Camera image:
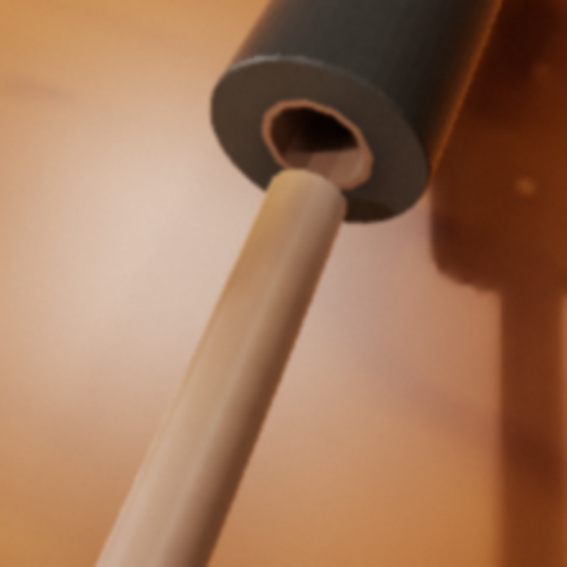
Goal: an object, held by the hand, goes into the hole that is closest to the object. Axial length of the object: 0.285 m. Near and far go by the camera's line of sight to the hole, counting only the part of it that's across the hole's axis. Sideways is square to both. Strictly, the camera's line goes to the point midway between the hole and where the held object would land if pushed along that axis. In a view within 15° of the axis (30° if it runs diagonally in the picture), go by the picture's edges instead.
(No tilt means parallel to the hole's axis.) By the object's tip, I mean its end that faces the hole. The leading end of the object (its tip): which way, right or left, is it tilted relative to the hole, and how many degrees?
Left, 3°
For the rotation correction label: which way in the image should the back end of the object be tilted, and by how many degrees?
Left, 3°
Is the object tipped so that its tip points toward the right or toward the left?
Its tip points toward the left.
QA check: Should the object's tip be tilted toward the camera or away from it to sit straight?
The tip should be tilted 3° away from the camera.
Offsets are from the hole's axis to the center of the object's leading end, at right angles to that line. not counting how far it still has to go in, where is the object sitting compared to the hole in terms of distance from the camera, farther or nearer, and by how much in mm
farther, 1.2 mm
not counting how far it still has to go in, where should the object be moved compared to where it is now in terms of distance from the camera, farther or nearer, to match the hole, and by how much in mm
nearer, 1.2 mm
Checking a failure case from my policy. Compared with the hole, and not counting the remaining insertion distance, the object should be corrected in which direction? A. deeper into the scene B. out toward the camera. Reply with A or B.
B
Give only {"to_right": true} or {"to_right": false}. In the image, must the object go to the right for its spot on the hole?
{"to_right": false}
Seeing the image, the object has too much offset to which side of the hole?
The right
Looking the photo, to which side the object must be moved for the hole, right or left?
Left
